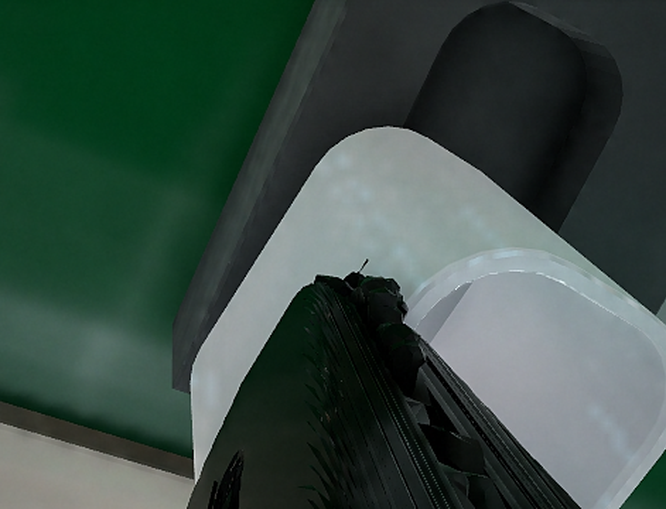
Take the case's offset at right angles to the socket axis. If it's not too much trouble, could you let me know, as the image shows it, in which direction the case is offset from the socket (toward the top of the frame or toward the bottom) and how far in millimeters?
Toward the bottom of the frame, 11.7 mm
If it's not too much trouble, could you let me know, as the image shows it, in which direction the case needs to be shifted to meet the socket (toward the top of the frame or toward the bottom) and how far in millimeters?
Toward the top of the frame, 11.7 mm
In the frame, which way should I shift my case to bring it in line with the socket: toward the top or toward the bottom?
top
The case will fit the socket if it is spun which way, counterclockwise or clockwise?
counterclockwise
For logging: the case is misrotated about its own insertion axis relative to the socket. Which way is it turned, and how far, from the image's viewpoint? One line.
clockwise 7.5 degrees
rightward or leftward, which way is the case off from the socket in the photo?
leftward
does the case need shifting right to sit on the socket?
yes
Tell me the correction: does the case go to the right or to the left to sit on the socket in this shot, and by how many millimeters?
To the right, 20.9 millimeters
